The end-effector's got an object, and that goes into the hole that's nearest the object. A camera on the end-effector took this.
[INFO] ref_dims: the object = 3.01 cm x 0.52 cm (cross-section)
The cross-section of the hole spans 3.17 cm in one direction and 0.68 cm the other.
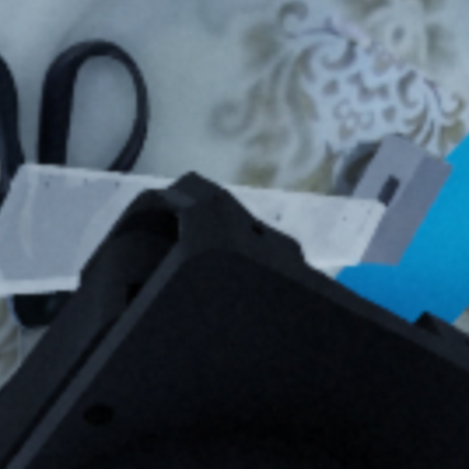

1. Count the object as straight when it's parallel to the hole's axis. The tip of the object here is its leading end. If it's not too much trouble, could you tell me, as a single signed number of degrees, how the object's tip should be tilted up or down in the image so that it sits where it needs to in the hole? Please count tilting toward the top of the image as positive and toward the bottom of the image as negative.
-2.8°

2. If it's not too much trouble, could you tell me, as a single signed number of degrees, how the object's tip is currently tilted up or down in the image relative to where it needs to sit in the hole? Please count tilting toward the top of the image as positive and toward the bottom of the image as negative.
+2.8°

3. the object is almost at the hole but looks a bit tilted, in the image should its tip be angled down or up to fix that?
its tip should be angled down.

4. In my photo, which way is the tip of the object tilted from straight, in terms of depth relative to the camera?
Away from the camera

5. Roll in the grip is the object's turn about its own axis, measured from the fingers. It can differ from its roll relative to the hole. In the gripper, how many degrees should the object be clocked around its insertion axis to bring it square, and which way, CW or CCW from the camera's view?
13.1° CW

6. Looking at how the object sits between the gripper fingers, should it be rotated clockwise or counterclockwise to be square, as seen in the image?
Clockwise

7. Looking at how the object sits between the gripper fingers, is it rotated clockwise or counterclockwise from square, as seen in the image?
Counterclockwise

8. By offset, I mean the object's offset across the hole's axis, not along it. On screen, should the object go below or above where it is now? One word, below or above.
above
